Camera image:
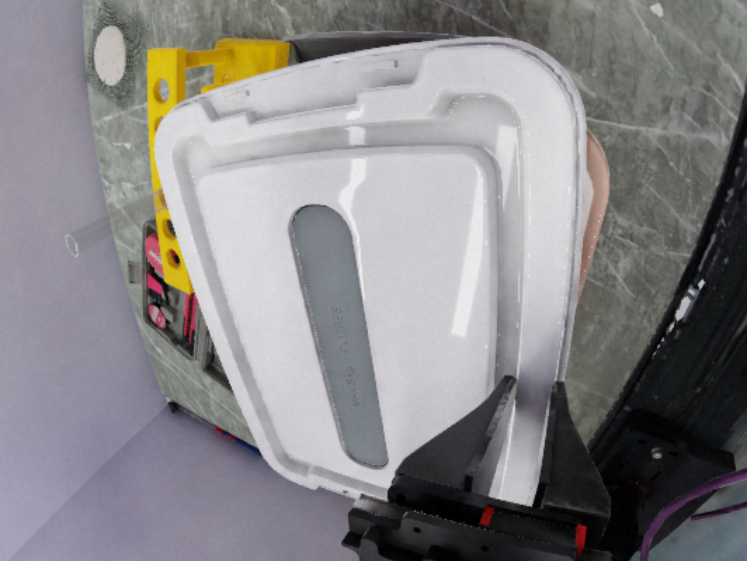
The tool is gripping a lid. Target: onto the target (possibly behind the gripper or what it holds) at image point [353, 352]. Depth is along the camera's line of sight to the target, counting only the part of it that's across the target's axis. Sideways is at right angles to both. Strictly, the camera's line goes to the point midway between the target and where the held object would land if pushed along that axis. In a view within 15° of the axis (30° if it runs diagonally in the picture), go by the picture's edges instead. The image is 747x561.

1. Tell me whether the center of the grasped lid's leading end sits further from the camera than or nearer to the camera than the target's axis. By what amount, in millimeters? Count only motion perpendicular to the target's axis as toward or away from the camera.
nearer, 11 mm
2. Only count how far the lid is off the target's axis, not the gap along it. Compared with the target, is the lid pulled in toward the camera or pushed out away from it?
Pulled in
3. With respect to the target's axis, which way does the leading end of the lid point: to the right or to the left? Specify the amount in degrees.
0 degrees
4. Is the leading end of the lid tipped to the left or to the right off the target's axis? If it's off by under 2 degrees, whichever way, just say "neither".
neither
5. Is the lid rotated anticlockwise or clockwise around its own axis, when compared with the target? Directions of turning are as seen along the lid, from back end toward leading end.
anticlockwise
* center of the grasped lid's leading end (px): (360, 346)
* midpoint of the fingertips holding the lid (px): (532, 402)
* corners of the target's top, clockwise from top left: (186, 88), (627, 129), (475, 534), (249, 437)
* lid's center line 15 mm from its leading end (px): (347, 361)
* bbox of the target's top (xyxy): [186, 88, 627, 534]
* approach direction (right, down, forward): [0.43, -0.54, 0.72]
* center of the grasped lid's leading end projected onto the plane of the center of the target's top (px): (363, 342)
